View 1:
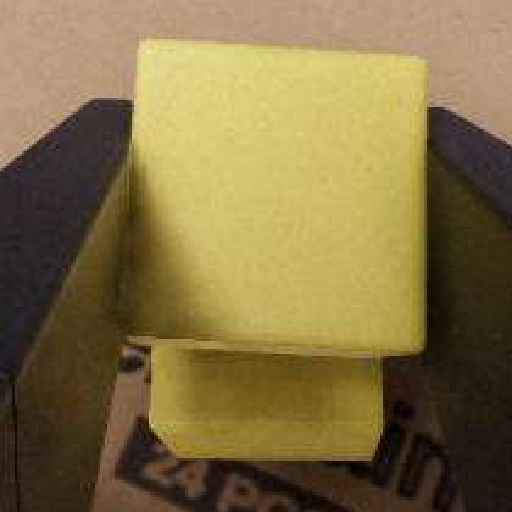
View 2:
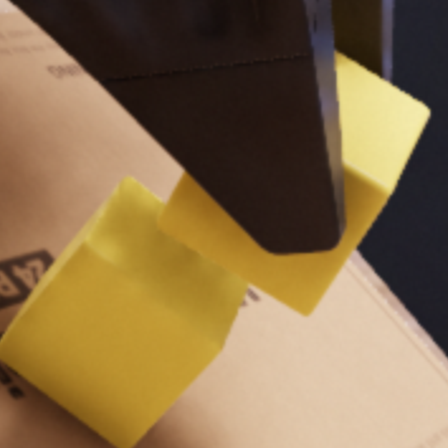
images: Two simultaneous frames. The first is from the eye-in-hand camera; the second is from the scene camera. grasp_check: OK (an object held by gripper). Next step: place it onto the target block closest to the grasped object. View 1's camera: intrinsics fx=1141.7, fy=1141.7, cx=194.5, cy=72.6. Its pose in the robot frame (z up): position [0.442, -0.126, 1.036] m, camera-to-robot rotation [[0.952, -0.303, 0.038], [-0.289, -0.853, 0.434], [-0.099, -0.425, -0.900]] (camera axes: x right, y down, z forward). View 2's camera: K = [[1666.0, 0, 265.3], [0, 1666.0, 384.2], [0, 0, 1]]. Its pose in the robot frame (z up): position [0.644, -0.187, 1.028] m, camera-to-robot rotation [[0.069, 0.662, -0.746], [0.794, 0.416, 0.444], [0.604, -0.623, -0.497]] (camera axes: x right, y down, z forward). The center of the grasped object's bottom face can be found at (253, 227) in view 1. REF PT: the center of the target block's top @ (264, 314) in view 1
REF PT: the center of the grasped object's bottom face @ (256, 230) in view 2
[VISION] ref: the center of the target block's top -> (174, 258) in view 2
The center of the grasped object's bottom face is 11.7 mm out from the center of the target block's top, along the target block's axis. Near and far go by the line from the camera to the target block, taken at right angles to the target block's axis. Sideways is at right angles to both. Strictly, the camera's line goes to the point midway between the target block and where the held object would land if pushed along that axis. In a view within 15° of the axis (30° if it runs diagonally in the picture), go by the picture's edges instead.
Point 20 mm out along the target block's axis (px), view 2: (255, 165)
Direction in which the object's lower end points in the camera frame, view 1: [-0.04, 0.26, 0.97]
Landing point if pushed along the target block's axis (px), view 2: (209, 282)
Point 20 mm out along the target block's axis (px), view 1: (255, 266)
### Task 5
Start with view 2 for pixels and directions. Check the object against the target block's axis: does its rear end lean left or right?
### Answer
Left
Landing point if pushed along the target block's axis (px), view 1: (258, 258)
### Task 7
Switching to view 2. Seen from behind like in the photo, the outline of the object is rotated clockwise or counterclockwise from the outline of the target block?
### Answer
clockwise
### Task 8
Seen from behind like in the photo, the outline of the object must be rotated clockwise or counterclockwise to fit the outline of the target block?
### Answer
counterclockwise
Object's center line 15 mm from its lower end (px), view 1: (267, 207)
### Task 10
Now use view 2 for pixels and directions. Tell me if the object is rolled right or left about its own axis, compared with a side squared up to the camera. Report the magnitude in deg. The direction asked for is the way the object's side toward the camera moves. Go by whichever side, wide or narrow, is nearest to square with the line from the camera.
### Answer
0.2° right
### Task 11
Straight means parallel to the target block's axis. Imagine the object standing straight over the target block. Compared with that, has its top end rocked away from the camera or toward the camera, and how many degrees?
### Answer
Toward the camera, 9.3 degrees.
